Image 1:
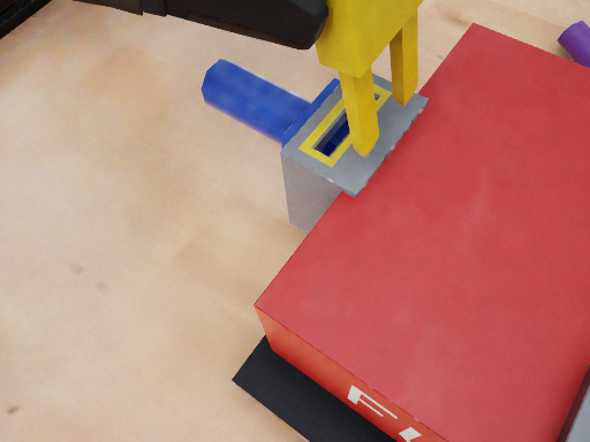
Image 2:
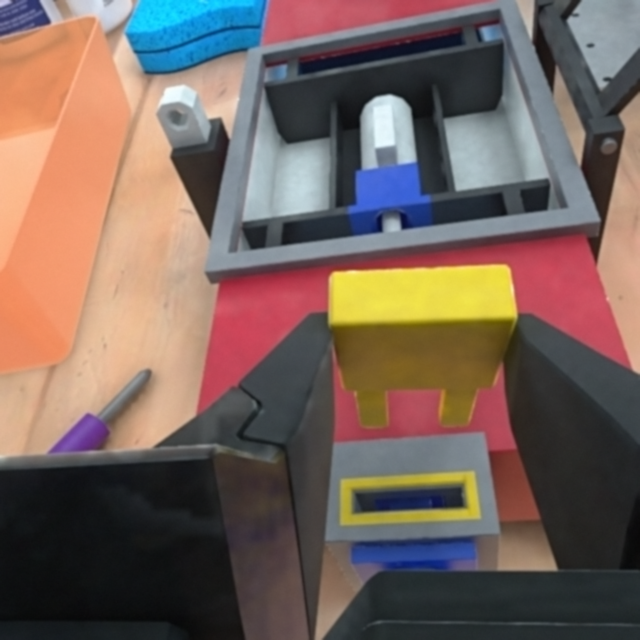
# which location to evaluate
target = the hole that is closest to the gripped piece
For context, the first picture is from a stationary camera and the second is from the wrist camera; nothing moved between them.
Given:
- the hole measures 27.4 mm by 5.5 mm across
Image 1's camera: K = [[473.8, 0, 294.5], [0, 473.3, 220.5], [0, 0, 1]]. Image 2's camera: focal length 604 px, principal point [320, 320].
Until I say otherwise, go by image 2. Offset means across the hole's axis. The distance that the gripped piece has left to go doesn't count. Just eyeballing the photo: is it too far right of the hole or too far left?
It's too far right.

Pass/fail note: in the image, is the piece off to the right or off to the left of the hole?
Off to the right

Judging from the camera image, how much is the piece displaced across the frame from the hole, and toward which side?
5.2 mm toward the right

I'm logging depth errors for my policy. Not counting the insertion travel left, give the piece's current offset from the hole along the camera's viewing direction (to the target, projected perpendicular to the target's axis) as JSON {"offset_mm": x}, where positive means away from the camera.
{"offset_mm": 14.1}

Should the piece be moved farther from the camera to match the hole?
No

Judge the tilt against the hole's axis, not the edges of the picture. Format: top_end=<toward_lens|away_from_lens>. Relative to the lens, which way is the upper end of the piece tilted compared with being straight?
top_end=toward_lens

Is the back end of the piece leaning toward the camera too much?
Yes

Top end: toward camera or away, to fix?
away

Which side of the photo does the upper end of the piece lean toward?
The right.
